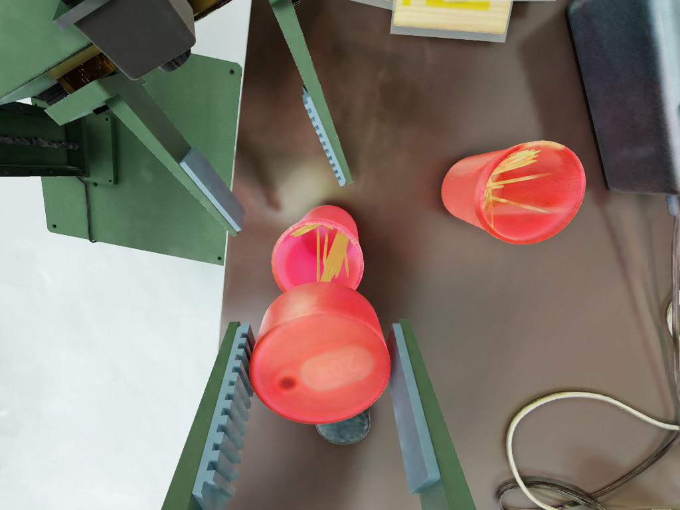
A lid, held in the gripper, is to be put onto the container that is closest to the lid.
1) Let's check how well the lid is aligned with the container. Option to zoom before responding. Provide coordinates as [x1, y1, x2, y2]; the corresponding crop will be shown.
[200, 200, 460, 460]
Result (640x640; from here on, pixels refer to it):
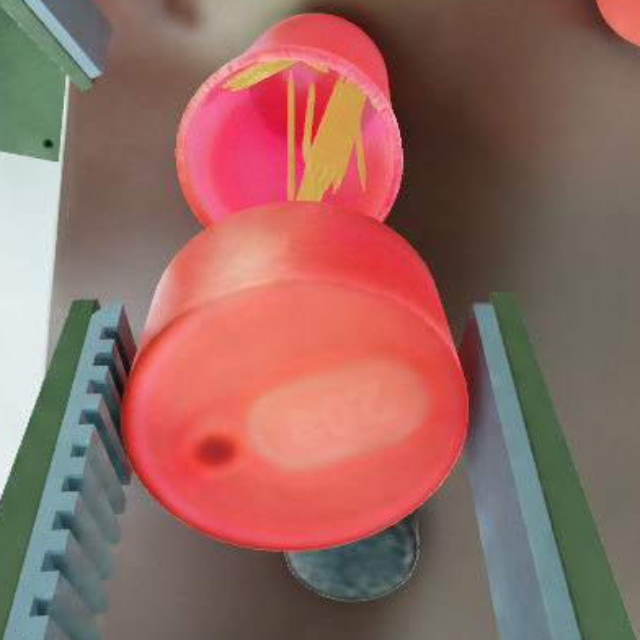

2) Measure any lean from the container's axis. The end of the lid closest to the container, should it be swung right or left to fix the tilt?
It should be swung right.

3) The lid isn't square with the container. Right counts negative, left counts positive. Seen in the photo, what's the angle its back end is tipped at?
-6°

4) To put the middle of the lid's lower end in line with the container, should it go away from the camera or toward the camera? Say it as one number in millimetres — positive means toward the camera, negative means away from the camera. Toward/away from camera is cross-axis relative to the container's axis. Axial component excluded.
19.7

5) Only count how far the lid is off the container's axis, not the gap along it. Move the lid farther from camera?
No

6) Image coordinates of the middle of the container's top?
(288, 163)

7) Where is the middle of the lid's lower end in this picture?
(297, 331)

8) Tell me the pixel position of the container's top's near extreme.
(314, 52)

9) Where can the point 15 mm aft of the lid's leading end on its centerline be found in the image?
(297, 392)

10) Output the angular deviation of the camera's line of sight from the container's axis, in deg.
20

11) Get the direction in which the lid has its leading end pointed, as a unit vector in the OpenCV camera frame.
[-0.07, -0.35, 0.94]

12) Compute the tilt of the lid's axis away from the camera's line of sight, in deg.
37

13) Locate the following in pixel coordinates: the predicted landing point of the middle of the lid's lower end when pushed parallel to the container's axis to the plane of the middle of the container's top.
(311, 256)

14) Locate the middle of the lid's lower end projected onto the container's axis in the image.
(268, 219)
